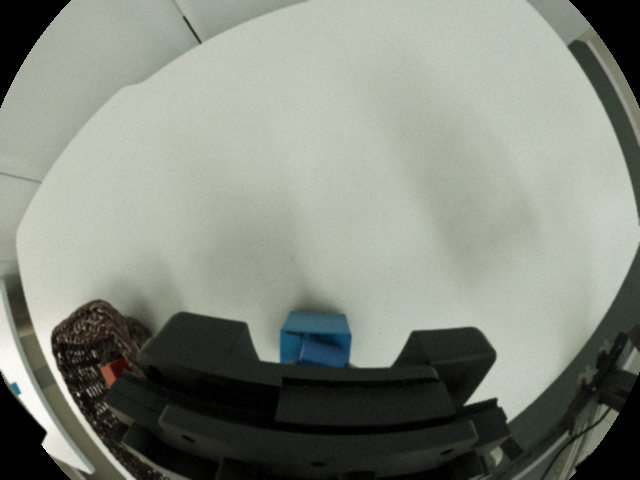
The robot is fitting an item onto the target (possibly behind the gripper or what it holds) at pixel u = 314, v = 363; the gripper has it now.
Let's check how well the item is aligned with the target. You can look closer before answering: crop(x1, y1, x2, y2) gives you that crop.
crop(260, 290, 420, 450)
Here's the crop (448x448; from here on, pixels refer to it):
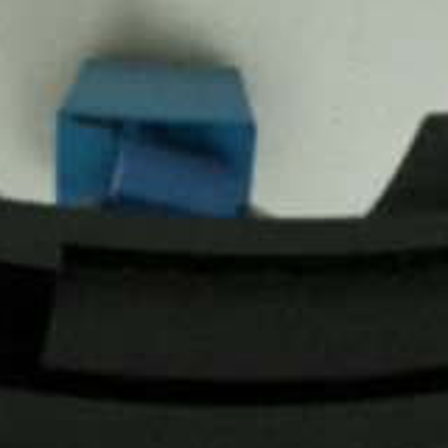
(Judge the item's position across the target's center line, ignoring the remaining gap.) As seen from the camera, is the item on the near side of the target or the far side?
near
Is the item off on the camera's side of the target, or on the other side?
the camera's side
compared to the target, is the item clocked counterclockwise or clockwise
clockwise
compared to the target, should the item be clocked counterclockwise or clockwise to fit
counterclockwise
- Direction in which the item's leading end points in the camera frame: [0.02, 0.00, 1.00]
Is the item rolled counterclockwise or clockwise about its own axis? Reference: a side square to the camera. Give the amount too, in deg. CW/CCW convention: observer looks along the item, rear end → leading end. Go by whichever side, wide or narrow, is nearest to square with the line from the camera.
13° clockwise
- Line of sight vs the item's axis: 29°
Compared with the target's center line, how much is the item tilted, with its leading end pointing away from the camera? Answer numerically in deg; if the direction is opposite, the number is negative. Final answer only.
-1
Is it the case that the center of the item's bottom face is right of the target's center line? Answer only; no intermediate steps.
Yes
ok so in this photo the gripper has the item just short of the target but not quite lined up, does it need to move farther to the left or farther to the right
farther to the left
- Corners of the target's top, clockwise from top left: (54, 111), (258, 123), (240, 286), (54, 274)
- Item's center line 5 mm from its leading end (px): (168, 209)
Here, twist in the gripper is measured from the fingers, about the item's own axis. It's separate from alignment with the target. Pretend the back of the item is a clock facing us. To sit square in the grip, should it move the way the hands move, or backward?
It should move backward, 12°.
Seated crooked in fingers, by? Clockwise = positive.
+12°
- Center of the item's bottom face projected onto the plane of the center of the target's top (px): (168, 199)
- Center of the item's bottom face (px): (168, 200)
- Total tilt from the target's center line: 1°
